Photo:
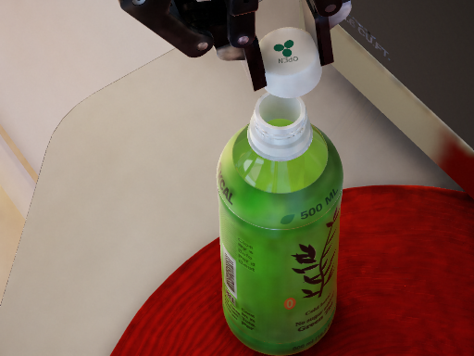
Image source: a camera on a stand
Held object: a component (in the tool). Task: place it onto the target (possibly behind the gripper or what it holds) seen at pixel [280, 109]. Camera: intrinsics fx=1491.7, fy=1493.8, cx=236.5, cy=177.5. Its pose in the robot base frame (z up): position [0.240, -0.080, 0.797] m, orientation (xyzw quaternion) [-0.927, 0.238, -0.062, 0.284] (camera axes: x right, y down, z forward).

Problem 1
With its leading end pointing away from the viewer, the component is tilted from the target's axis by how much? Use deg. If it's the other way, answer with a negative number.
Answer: +2
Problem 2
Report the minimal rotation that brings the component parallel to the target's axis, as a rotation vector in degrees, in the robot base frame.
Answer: [2, 7, 0]
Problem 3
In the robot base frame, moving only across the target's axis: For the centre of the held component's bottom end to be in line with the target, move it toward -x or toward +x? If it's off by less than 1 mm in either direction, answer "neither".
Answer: -x
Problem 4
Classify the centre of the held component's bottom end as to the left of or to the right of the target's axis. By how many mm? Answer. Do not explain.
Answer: 4.9 mm right
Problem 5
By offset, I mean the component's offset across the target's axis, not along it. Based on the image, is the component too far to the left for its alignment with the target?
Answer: No
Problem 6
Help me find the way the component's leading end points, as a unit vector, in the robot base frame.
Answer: [0.12, -0.03, -0.99]
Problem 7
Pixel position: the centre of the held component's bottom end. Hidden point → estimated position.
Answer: (290, 73)
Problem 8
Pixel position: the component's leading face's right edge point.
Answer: (322, 71)
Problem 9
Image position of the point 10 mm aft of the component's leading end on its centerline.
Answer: (288, 60)
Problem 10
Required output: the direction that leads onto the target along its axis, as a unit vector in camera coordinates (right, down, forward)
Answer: [0.02, 0.56, 0.83]
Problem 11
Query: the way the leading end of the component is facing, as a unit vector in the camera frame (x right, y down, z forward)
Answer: [0.14, 0.52, 0.84]
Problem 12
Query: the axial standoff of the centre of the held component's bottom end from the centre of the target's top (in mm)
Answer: 28.1
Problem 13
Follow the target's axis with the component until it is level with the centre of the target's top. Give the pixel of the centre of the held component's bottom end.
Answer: (290, 108)
